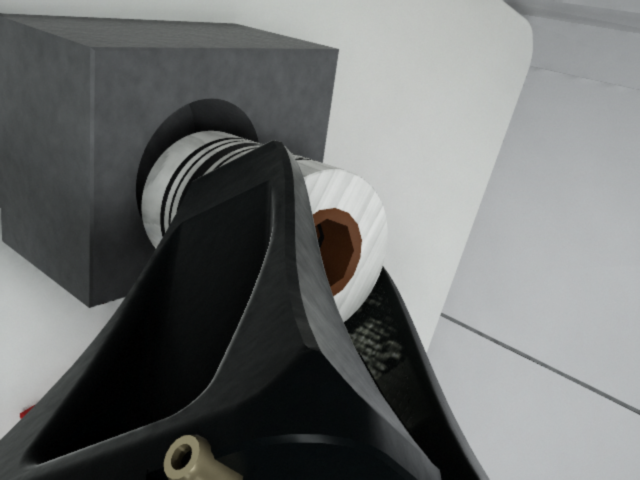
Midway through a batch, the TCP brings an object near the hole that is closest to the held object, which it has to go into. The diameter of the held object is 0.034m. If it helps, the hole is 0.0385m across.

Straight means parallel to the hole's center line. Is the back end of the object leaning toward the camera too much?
Yes
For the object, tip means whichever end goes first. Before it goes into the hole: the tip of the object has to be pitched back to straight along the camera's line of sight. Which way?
Toward the lens
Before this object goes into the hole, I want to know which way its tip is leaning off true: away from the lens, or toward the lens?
Away from the lens
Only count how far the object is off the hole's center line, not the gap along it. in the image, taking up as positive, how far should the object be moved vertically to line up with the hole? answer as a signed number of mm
+5.0 mm
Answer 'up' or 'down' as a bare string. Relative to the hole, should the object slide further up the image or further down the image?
up
